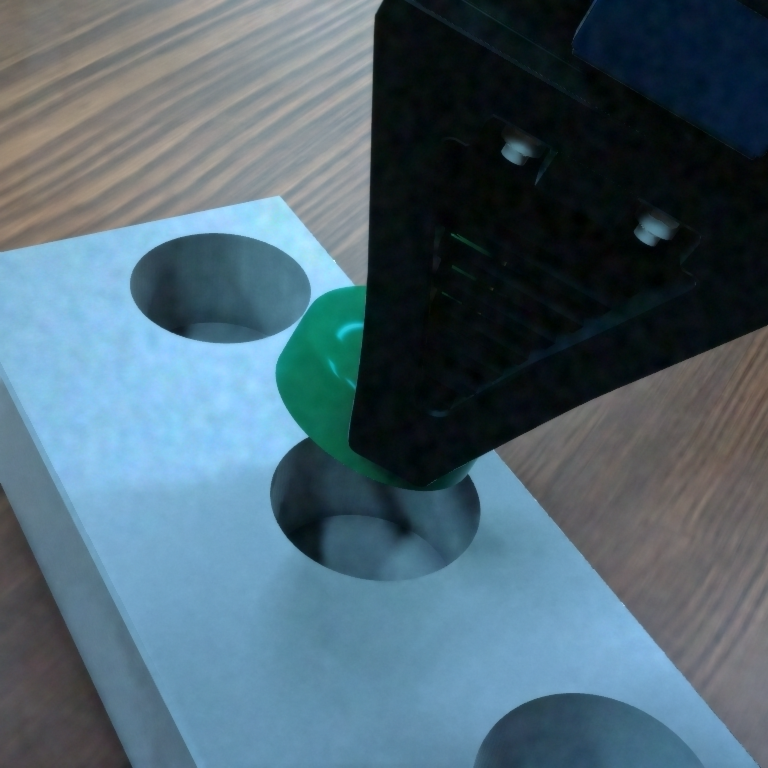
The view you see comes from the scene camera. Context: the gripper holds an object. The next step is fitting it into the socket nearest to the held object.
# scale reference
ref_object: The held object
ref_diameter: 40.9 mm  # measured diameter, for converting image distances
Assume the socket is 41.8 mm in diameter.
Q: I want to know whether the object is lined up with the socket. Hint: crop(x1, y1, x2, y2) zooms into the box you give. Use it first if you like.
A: crop(160, 280, 610, 730)
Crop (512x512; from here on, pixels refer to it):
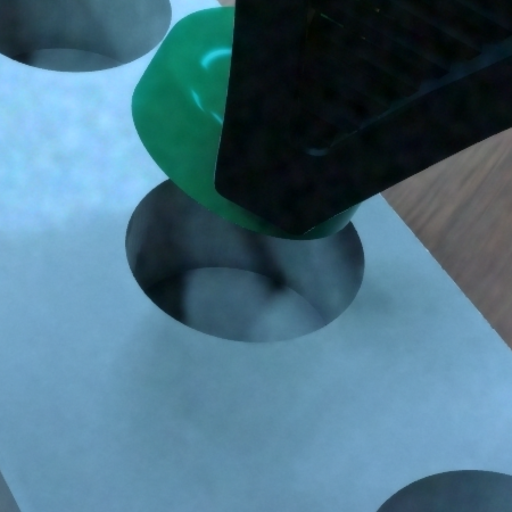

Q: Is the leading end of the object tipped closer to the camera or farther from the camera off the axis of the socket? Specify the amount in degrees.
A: 8 degrees closer

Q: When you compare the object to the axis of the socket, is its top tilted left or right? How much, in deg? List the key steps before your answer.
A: Leading end at (245,148)
20 mm back along its center line: (304,57)
If it were straight, that would be at (261,54)
The difference has a component of 42.1 px right
At about 6.48 px/mm, that's 42.1 / 6.48 = 6.5 mm
Its top leans asin(6.5 / 20) = 19° that way, so its leading end points left
=> 19 degrees right

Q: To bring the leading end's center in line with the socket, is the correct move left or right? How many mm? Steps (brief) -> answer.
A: Leading end at (245,148), socket at (245,247)
Gap along the axis ≈ 23.0 mm
Pushed straight in, it lands at (229,245)
Its miss has a component of 16.7 px left
Scale that way ≈ 5.77 px/mm
Offset = 16.7 / 5.77 = 2.9 mm
=> 2.9 mm right

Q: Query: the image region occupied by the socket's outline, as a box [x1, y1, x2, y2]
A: [125, 164, 364, 342]

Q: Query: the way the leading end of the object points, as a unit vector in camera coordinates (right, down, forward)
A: [-0.46, 0.72, 0.52]

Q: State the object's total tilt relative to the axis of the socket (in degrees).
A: 21
